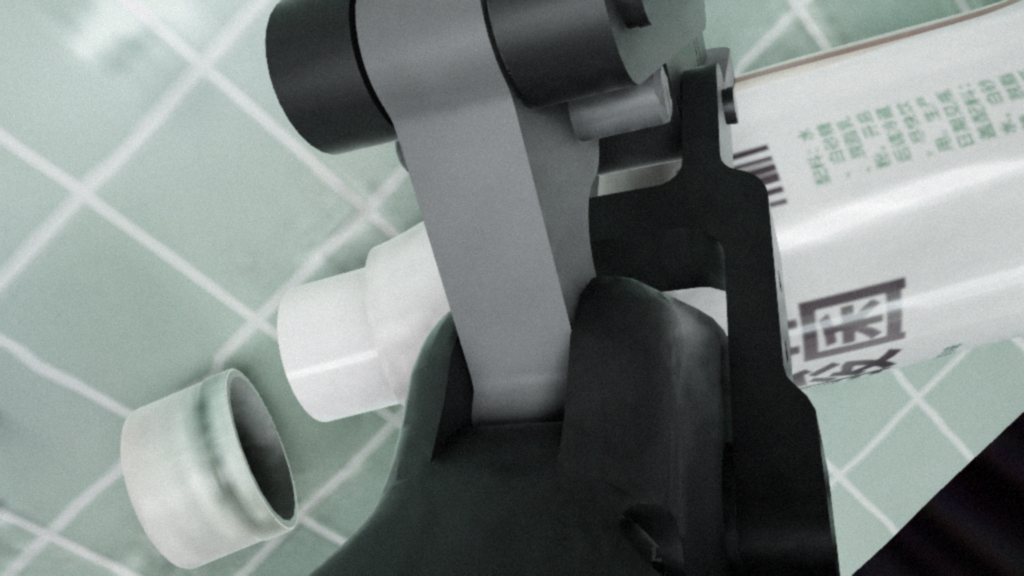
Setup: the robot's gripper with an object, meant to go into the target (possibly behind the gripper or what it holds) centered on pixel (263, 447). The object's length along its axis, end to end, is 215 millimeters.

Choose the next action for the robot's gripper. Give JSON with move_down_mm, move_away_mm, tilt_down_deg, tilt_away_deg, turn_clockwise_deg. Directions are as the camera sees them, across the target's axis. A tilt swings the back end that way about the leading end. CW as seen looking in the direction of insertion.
{"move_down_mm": 15.0, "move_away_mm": 5.2, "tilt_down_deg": -7, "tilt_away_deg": 16, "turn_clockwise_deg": 0}
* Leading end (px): (312, 353)
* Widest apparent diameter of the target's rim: 154 px
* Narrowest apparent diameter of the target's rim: 38 px
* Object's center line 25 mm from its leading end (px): (420, 325)
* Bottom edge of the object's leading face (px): (330, 420)
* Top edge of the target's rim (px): (235, 376)
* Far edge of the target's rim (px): (278, 438)
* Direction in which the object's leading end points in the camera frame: [-0.96, 0.26, 0.14]
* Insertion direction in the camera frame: [-0.92, 0.37, -0.13]
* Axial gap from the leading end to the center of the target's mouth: 18 mm
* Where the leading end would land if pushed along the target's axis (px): (233, 385)
